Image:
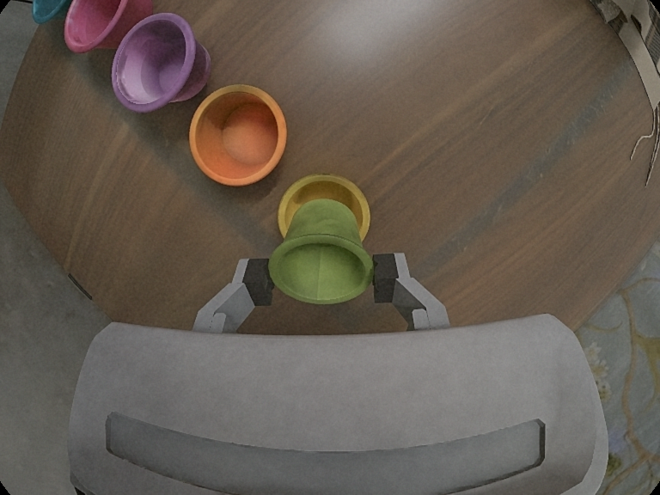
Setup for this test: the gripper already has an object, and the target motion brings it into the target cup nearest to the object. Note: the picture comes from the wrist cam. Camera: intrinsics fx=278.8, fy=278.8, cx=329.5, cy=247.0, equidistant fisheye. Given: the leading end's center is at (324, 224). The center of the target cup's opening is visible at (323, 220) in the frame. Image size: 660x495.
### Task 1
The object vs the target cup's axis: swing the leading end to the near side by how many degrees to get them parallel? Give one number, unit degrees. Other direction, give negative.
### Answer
-19
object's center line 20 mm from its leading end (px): (322, 249)
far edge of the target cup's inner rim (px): (320, 255)
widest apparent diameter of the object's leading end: 65 px
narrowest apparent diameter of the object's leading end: 50 px
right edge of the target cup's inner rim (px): (362, 223)
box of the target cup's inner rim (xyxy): [284, 181, 362, 255]
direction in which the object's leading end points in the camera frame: [0.02, -0.70, 0.72]
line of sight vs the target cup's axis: 19°
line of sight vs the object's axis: 40°
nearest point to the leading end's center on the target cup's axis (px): (323, 225)
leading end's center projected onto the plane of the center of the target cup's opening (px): (324, 219)
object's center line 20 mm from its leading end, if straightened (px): (323, 238)
